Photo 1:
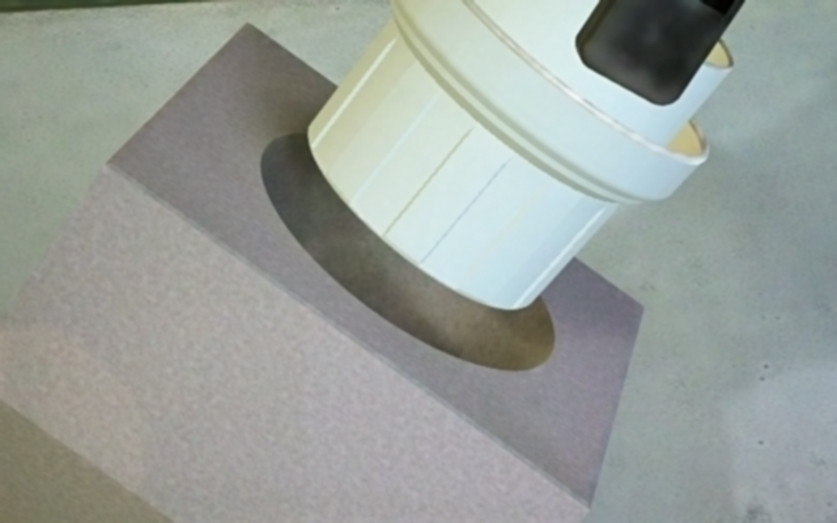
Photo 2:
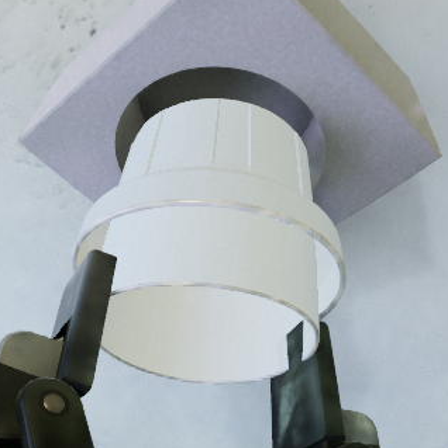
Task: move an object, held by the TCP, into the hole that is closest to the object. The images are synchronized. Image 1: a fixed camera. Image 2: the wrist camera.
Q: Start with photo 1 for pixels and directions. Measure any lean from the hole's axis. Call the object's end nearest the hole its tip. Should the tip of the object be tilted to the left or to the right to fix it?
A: The tip should be tilted to the right.
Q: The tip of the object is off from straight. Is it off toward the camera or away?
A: toward
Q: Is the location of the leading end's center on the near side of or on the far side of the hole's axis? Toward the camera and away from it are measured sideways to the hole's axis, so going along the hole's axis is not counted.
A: near side
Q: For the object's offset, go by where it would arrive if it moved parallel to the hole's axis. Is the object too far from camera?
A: No
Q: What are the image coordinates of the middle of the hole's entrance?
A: (410, 248)
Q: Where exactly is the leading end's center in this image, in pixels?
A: (418, 215)
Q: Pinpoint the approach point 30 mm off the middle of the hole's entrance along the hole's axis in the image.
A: (492, 138)
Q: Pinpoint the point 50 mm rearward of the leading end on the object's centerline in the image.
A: (572, 29)
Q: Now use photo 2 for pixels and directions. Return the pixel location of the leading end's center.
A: (218, 164)
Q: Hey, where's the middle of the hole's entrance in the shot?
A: (218, 158)
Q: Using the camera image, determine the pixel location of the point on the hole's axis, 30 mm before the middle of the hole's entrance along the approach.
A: (210, 219)
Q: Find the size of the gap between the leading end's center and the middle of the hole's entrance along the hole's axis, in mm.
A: 7.8 mm
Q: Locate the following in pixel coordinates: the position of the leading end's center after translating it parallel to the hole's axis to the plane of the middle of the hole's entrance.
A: (220, 150)
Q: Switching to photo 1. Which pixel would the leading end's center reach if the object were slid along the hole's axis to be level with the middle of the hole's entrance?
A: (397, 243)
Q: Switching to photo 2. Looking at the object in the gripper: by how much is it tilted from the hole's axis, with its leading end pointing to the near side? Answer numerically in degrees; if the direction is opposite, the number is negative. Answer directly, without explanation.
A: 5
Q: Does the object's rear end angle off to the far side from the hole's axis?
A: yes
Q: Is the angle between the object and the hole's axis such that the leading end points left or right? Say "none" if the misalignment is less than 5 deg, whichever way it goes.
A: none
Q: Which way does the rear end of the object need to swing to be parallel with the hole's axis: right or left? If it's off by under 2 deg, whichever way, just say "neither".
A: neither
